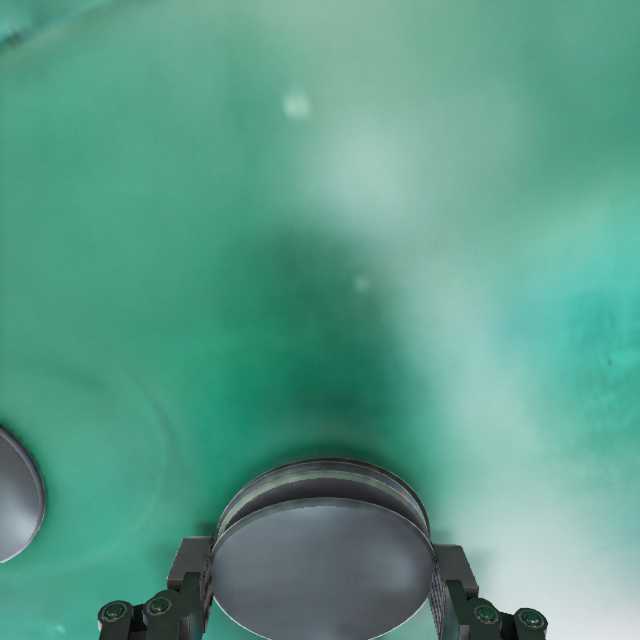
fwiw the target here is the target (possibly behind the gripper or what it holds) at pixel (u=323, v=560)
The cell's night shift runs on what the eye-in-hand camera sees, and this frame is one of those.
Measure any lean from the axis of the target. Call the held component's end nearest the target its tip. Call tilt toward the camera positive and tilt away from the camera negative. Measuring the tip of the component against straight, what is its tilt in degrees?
+6°
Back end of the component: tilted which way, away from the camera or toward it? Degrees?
Away from the camera, 6°
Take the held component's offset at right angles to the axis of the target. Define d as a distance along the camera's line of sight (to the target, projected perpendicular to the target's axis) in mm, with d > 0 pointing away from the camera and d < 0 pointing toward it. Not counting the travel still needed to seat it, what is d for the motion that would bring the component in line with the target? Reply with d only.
3
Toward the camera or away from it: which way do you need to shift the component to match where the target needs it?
Away
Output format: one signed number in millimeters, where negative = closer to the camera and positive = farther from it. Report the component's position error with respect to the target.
-3
